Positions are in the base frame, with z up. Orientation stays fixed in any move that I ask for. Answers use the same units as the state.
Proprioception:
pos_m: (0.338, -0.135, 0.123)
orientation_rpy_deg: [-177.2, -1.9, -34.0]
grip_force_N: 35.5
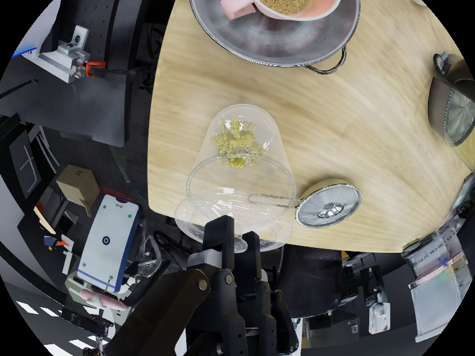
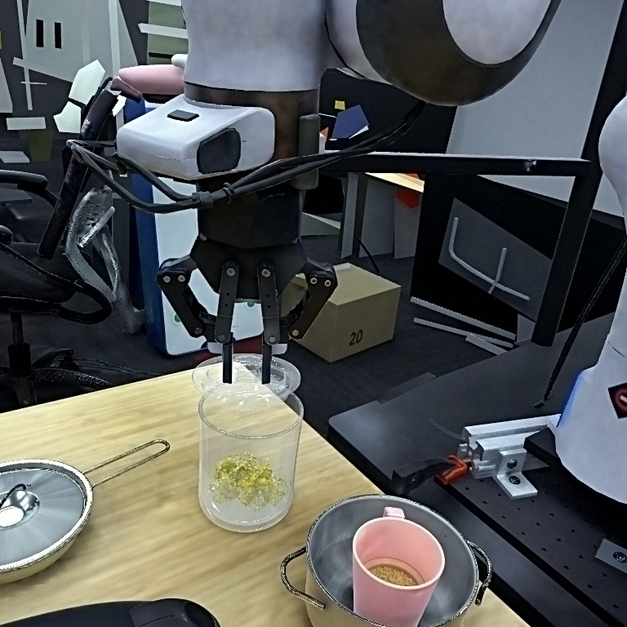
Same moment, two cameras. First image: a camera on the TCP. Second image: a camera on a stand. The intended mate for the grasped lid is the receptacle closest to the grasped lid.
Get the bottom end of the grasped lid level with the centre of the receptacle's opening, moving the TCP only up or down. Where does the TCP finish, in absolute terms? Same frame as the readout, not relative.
(0.338, -0.135, 0.115)
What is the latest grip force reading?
35.5 N
